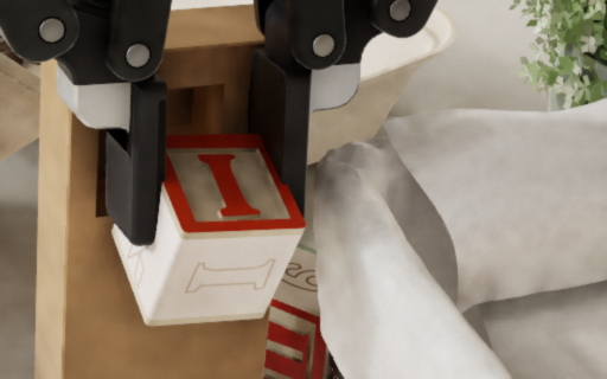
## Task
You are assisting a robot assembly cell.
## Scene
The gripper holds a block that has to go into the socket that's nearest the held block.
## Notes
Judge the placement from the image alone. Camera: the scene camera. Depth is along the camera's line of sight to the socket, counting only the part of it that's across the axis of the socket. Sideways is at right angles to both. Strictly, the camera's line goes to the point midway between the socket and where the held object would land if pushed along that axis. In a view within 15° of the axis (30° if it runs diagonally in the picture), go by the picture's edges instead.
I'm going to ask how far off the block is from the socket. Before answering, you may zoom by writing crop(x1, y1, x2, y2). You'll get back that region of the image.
crop(0, 50, 300, 350)
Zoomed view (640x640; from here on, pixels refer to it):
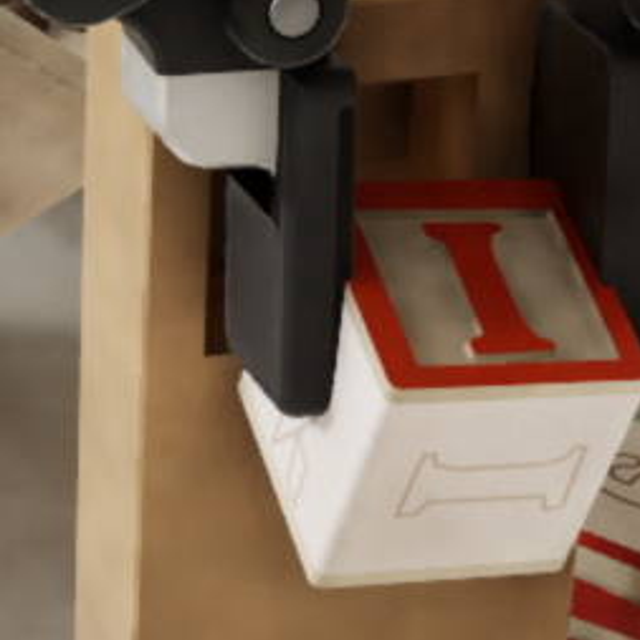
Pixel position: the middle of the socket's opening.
x=341, y=215
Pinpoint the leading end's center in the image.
x=397, y=281
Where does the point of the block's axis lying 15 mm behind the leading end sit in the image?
x=439, y=382
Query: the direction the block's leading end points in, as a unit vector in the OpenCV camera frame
[-0.34, -0.71, 0.61]
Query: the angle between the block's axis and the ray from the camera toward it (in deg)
50
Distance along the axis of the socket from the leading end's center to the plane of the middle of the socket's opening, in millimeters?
6.6 mm
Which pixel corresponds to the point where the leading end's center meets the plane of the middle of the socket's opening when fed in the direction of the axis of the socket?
x=375, y=253
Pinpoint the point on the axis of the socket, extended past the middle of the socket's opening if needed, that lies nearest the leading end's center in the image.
x=363, y=242
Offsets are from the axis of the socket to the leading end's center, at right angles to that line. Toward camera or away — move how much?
6.8 mm toward the camera.
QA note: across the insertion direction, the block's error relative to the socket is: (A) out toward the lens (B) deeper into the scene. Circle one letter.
B
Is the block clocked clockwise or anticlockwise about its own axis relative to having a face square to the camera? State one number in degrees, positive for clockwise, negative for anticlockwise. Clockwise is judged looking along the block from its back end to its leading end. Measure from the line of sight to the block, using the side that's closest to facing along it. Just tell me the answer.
31
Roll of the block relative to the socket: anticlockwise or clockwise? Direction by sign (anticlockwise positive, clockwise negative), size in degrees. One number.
-6
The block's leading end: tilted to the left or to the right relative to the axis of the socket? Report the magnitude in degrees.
12° right
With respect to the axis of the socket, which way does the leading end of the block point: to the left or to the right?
Right
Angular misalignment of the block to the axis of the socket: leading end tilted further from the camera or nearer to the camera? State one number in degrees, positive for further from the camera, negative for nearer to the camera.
-14
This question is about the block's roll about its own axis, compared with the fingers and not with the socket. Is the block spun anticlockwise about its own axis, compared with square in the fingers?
No
